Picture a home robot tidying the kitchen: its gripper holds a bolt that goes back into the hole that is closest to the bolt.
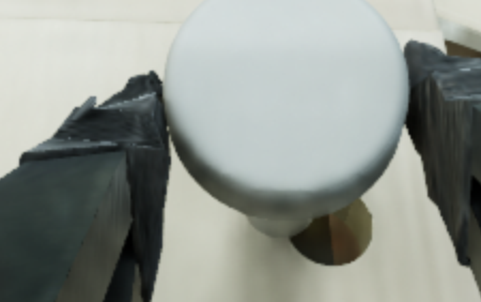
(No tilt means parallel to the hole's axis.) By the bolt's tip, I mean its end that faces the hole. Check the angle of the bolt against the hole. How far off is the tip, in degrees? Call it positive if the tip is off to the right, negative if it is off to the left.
+3.2°
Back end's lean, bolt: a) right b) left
b
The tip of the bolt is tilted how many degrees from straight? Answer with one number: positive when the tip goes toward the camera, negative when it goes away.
-12.6°
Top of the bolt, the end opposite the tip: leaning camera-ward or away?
Camera-ward
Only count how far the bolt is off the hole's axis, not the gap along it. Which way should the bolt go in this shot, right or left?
It should go right.
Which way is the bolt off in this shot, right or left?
It's off to the left.
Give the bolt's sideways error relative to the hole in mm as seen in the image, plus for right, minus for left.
-9.6 mm
